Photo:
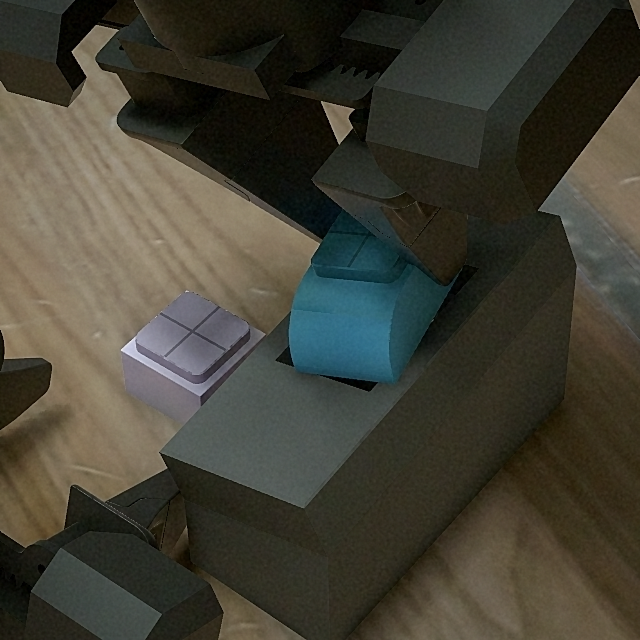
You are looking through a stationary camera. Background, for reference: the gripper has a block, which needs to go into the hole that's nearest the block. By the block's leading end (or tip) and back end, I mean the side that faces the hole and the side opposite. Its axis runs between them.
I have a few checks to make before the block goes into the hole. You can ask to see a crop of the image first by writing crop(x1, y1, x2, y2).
crop(180, 90, 540, 450)
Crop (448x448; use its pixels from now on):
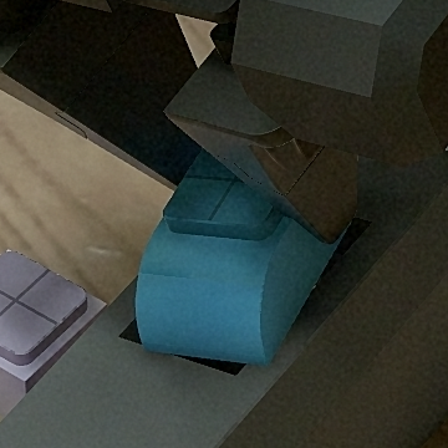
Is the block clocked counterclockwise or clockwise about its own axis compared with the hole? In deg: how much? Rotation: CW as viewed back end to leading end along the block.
counterclockwise, 12°
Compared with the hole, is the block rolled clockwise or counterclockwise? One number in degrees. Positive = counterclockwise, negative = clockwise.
12
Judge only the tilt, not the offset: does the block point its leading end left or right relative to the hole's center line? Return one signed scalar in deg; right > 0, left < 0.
0
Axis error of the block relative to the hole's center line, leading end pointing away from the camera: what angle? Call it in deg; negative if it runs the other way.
1
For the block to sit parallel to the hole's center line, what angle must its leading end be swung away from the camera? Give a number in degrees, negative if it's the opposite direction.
-1
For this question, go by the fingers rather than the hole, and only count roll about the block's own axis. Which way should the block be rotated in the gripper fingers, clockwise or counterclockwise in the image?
Clockwise
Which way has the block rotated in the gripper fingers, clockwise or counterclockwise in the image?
Counterclockwise
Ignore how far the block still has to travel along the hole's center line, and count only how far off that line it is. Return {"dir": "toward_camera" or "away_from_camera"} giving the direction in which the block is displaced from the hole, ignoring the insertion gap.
{"dir": "toward_camera"}
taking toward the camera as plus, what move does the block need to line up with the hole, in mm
-3.2 mm
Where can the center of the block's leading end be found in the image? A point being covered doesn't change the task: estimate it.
[251, 282]
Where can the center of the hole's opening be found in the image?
[245, 279]
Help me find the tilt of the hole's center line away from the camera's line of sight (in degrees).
52°
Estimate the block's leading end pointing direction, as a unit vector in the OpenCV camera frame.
[0.31, 0.71, 0.63]
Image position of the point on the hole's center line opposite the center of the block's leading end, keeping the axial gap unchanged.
[243, 276]
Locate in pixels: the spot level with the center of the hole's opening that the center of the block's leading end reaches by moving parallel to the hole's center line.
[252, 285]
